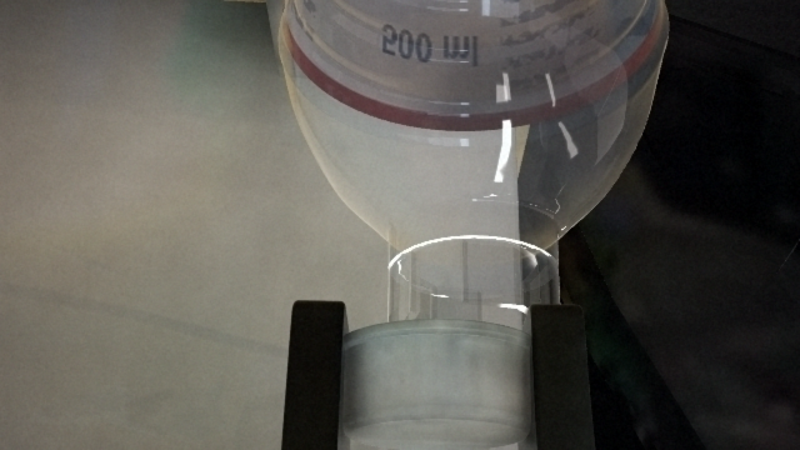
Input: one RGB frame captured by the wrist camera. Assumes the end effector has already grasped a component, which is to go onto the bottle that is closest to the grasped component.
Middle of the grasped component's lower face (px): (436, 348)
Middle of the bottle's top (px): (473, 325)
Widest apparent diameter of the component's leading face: 206 px
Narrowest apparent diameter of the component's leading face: 56 px
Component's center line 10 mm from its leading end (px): (437, 419)
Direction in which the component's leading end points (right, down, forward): [0.01, -0.92, 0.40]
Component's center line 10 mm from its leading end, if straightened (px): (436, 418)
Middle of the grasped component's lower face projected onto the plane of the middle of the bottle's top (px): (436, 321)
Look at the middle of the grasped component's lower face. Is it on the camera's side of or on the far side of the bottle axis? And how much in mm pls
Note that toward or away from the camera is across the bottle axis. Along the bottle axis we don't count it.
Camera's side, 2 mm
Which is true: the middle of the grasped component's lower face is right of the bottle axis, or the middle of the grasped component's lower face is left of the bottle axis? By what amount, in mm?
Left, 5 mm
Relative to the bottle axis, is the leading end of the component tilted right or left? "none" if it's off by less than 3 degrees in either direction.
none
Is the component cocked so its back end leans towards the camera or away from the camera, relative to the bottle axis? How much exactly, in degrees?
Away, 1 degree
